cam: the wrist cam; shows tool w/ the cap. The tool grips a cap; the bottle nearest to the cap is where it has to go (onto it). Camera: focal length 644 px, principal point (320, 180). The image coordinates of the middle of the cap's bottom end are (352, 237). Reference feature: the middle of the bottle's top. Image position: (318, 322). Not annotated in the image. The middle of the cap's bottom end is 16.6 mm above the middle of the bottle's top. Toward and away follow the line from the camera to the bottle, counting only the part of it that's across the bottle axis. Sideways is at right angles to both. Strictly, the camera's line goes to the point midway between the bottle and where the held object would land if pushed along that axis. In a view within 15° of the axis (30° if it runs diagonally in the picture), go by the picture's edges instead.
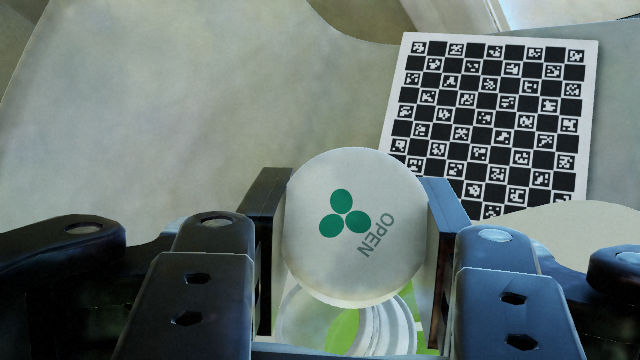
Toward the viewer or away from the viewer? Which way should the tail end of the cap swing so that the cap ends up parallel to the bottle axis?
Away
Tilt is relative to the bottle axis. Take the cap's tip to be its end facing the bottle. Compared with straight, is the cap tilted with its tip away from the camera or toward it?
It's tilted with its tip away from the camera.
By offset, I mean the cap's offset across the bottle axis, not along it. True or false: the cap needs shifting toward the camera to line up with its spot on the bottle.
False
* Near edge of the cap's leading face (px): (410, 279)
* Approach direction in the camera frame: [0.48, 0.43, 0.77]
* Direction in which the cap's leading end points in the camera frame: [0.03, 0.28, 0.96]
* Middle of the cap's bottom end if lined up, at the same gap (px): (281, 302)
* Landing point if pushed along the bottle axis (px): (383, 263)
